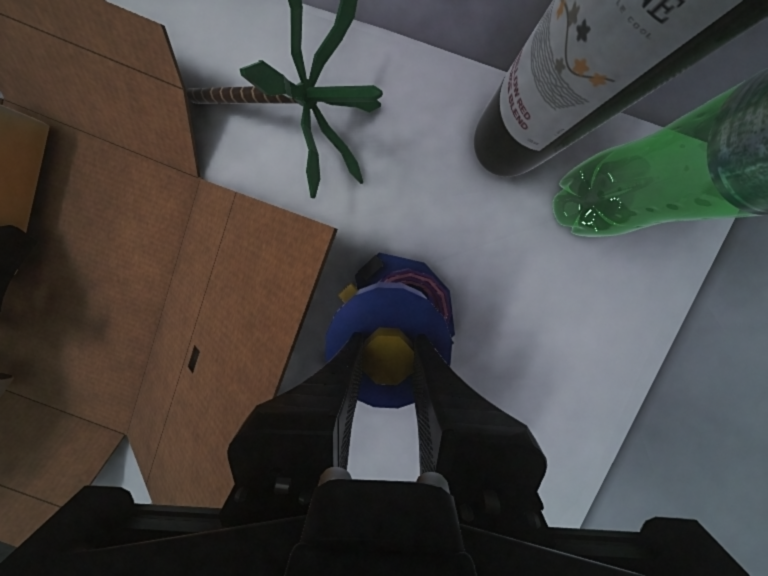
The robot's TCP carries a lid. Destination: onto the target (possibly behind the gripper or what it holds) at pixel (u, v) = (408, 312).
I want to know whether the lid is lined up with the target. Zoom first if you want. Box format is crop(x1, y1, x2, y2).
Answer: crop(230, 180, 480, 430)
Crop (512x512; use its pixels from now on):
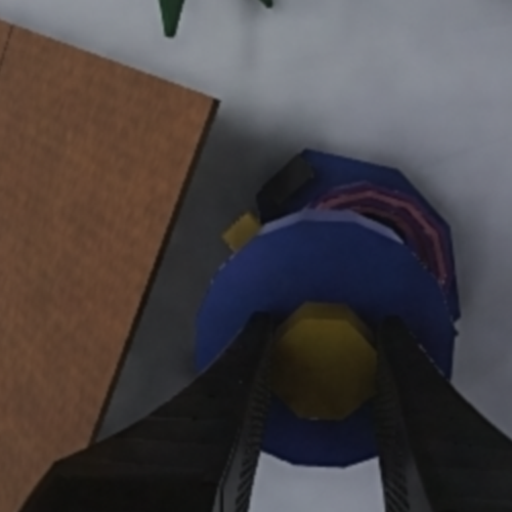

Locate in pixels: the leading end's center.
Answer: [324, 316]

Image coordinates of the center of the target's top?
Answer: [365, 271]

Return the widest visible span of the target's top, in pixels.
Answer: 176 px

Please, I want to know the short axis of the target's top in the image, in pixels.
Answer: 168 px

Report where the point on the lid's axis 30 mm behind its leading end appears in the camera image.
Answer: [323, 354]

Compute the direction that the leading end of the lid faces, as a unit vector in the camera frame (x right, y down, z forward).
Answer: [0.03, -0.14, 0.99]

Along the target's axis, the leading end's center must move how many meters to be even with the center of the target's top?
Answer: Hard to tell from nearly end-on: probably 0.004 to 0.022 m. A side view would help.

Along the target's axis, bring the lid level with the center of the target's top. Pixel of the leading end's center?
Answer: [324, 302]

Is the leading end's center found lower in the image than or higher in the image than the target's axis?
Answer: Lower

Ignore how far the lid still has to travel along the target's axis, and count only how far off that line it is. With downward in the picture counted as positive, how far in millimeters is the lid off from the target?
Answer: +12 mm

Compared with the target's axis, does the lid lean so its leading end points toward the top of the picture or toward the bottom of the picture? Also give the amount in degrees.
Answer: Up, 1 degree

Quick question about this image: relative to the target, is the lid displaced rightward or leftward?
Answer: It's displaced leftward.

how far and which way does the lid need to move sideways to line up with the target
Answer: 14 mm right

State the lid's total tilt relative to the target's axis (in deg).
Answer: 1 degree
